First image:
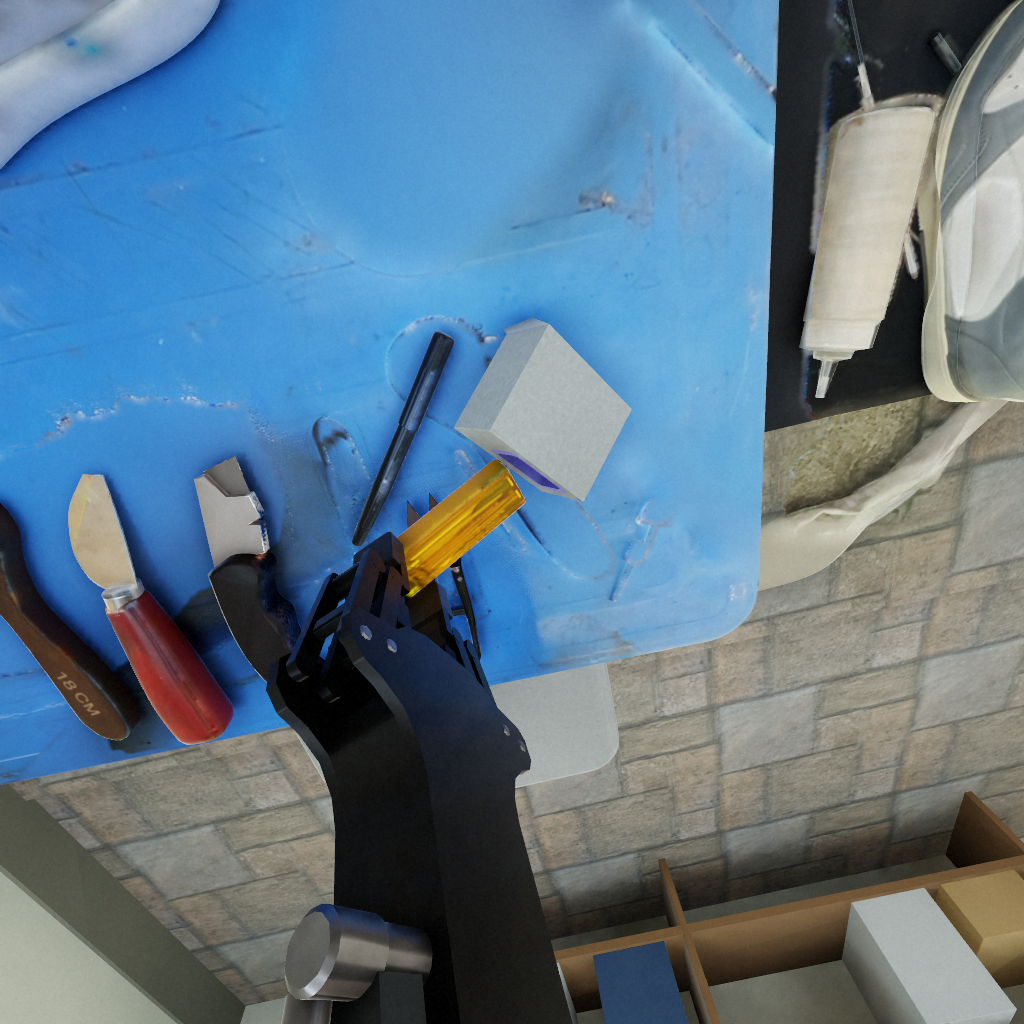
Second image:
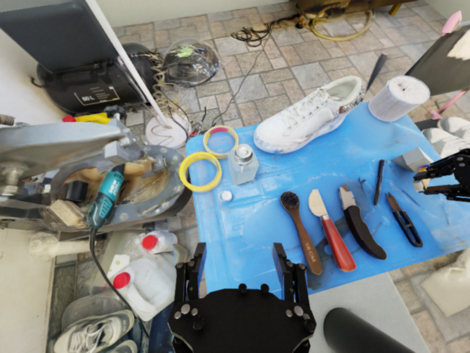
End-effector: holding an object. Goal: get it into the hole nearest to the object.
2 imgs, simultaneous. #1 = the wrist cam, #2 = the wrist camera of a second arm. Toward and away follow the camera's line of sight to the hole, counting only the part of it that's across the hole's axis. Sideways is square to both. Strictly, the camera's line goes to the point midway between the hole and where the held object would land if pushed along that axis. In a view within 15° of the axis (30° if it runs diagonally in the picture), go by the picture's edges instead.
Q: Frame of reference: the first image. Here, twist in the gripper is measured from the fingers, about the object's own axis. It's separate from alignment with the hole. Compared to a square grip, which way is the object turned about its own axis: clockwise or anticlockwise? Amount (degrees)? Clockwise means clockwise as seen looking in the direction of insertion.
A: 8° clockwise
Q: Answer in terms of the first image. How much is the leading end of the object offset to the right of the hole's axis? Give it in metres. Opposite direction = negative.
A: -0.0049
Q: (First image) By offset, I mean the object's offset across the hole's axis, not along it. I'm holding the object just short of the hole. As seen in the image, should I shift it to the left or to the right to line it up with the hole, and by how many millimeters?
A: To the right, 4.9 mm
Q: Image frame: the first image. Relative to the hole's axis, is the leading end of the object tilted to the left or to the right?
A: right
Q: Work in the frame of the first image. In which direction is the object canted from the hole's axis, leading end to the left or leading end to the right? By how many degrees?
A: 22° right
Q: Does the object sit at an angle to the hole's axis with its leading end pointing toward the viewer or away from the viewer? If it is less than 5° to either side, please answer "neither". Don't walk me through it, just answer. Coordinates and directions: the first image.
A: neither
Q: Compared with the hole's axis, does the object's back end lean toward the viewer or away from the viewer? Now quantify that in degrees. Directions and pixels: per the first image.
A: 2° toward
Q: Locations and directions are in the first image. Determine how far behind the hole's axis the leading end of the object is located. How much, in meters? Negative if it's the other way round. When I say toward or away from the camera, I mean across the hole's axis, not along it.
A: -0.0008
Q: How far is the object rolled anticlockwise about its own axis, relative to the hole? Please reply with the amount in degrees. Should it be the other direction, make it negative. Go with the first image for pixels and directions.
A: -13
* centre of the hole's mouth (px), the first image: [529, 471]
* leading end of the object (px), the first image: [512, 480]
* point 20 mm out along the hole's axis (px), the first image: [507, 512]
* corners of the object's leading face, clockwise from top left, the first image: [495, 456], [508, 466], [528, 502], [515, 491]
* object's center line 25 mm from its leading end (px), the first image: [466, 517]
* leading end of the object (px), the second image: [425, 171]
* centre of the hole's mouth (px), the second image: [427, 171]
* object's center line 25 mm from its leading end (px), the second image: [423, 176]
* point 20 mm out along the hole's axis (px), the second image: [430, 176]
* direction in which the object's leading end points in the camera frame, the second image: [0.77, -0.40, 0.50]
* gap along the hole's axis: 0.0070 m
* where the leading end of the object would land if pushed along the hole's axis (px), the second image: [424, 170]
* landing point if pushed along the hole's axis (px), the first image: [519, 466]
